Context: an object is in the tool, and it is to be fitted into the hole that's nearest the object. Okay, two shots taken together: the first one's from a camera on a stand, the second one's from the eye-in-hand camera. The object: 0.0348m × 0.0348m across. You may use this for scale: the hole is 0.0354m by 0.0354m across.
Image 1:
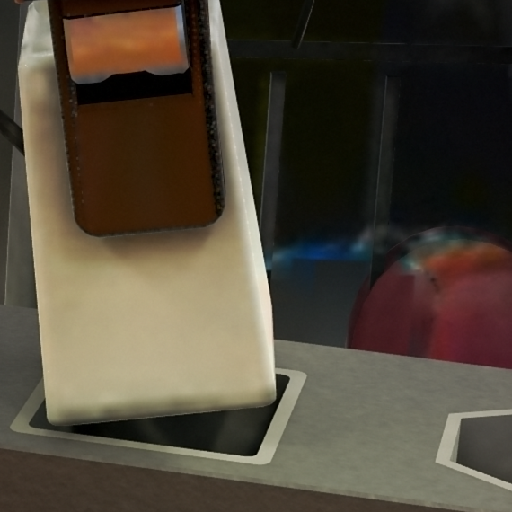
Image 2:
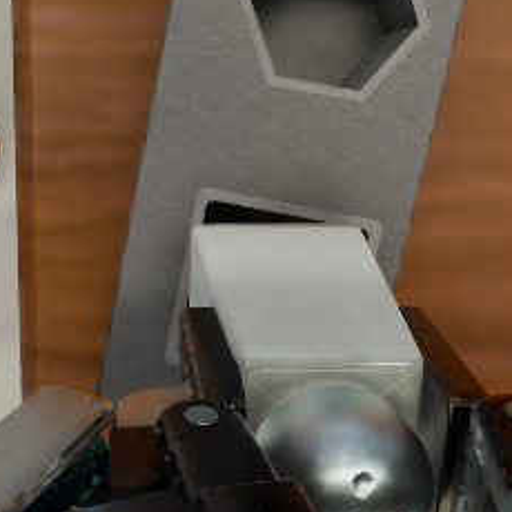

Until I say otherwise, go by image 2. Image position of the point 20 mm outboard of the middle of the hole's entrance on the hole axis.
(278,315)
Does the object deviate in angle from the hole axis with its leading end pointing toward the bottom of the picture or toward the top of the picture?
Up
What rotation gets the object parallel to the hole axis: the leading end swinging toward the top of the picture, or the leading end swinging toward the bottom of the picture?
Down
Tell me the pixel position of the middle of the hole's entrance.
(271,293)
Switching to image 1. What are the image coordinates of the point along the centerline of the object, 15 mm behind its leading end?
(152,281)
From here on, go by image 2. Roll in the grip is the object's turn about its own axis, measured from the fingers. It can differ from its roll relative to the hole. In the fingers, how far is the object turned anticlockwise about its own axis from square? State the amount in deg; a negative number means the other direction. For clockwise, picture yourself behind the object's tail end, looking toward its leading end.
-1
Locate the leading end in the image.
(271,299)
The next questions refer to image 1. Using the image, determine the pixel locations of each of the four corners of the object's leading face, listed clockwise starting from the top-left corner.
(58,331), (272,310), (277,408), (47,430)
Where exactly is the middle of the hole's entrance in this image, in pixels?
(162,400)
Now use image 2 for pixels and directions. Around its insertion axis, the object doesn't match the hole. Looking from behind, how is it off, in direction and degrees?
Counter-clockwise by 10°
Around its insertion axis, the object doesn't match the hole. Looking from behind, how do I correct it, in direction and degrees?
Clockwise by 10°
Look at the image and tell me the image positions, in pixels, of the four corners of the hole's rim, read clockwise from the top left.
(207,199), (370,230), (334,386), (176,354)
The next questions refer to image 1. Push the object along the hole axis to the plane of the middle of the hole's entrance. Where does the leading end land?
(161,399)
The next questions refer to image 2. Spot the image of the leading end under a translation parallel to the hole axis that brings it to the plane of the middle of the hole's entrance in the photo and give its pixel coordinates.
(269,294)
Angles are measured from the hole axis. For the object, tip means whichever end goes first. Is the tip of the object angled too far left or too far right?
Too far left
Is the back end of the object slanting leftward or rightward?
It slants rightward.
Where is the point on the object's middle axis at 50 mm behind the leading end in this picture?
(316,419)
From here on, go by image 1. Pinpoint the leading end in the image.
(163,368)
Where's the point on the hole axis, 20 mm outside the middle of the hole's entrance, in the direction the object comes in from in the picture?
(170,280)
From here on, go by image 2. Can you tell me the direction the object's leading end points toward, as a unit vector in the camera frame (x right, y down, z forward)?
[0.01, -0.33, 0.94]
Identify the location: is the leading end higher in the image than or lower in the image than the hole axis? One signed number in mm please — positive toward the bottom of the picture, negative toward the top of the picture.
0
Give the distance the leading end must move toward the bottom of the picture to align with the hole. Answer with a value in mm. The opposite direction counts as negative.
0
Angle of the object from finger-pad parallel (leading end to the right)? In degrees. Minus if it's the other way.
0
